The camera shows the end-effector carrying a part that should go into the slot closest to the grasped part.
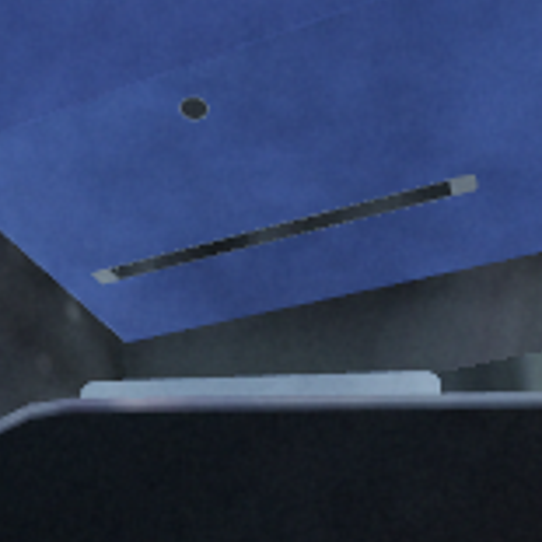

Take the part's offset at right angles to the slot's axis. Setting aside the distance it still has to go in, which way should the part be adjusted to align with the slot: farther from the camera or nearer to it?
Farther

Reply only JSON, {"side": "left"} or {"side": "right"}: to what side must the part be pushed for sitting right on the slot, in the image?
{"side": "right"}

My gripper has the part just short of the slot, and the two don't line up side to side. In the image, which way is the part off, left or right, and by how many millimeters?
Left, 2.1 mm

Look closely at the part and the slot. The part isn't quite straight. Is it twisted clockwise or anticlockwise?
clockwise

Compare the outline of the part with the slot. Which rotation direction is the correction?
Counterclockwise
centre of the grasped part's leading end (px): (258, 377)
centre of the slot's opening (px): (268, 234)
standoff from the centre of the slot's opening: 34.5 mm
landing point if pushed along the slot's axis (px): (257, 200)
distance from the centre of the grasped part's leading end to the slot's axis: 10.9 mm
